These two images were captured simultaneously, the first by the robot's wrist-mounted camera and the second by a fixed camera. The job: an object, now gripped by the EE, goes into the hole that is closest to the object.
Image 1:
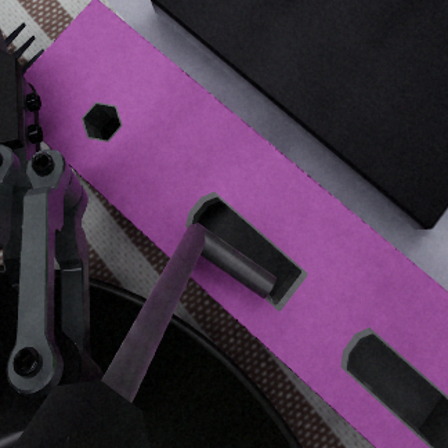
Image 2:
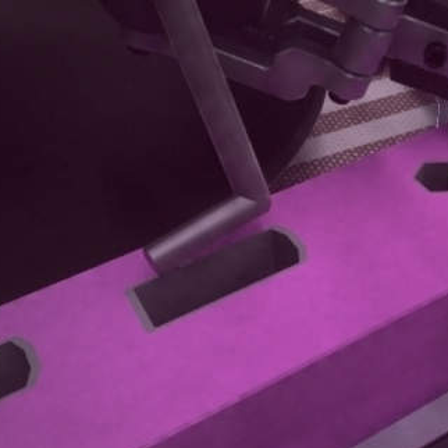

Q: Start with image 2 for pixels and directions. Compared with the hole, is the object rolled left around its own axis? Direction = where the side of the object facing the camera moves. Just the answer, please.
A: No
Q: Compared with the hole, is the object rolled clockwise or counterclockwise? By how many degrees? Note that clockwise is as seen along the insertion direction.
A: Counterclockwise, 6°
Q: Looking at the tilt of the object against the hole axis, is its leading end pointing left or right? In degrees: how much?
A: Right, 12°
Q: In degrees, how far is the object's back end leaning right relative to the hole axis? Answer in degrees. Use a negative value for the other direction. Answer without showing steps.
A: -12
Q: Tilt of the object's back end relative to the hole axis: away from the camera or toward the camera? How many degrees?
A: Away, 16°
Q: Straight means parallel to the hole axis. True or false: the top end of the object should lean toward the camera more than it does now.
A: True
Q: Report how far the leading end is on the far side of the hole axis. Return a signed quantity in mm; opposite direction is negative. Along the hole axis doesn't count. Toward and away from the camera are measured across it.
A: 4
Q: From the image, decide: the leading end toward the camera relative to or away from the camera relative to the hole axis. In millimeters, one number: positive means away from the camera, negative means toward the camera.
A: 4
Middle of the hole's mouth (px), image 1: (243, 247)
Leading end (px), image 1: (229, 255)
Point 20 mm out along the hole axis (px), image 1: (243, 249)
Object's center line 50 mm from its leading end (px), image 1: (197, 346)
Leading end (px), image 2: (217, 239)
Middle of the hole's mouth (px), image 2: (220, 273)
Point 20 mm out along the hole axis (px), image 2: (205, 195)
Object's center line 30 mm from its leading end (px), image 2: (151, 96)
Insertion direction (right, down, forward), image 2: [0.04, 0.67, 0.74]
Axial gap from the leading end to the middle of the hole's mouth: 5 mm
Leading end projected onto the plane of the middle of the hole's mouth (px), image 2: (220, 258)
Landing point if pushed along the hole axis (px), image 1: (229, 254)
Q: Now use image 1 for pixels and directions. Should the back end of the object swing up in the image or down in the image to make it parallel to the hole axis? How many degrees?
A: Up, 19°
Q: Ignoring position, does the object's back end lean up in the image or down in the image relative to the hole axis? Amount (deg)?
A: Down, 19°
